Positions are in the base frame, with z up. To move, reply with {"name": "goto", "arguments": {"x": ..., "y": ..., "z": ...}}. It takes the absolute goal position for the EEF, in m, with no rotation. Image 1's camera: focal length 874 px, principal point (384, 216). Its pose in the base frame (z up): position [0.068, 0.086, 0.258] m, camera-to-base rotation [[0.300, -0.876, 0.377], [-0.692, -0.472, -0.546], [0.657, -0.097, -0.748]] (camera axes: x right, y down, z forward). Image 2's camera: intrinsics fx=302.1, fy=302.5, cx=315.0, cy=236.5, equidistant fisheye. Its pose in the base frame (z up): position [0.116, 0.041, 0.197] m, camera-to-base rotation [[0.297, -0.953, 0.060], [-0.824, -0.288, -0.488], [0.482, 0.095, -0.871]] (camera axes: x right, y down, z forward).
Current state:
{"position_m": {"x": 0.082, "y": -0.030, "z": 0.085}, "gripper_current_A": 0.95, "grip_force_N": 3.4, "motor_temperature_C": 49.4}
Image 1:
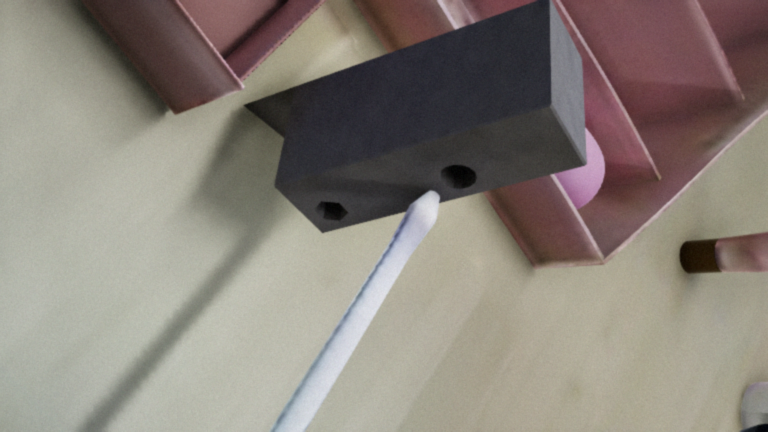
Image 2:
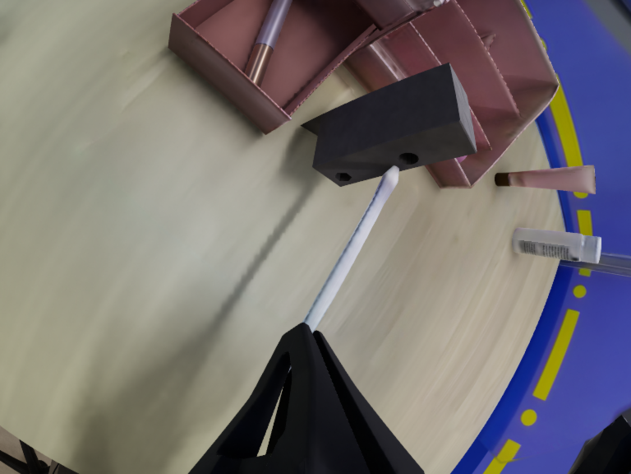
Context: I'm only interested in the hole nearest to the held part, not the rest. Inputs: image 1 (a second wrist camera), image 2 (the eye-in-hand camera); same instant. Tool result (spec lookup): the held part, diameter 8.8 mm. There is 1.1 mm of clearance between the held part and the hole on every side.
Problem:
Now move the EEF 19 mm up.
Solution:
{"name": "goto", "arguments": {"x": 0.082, "y": -0.030, "z": 0.104}}
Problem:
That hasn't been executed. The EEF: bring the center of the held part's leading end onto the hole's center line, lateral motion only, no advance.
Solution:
{"name": "goto", "arguments": {"x": 0.085, "y": -0.028, "z": 0.095}}
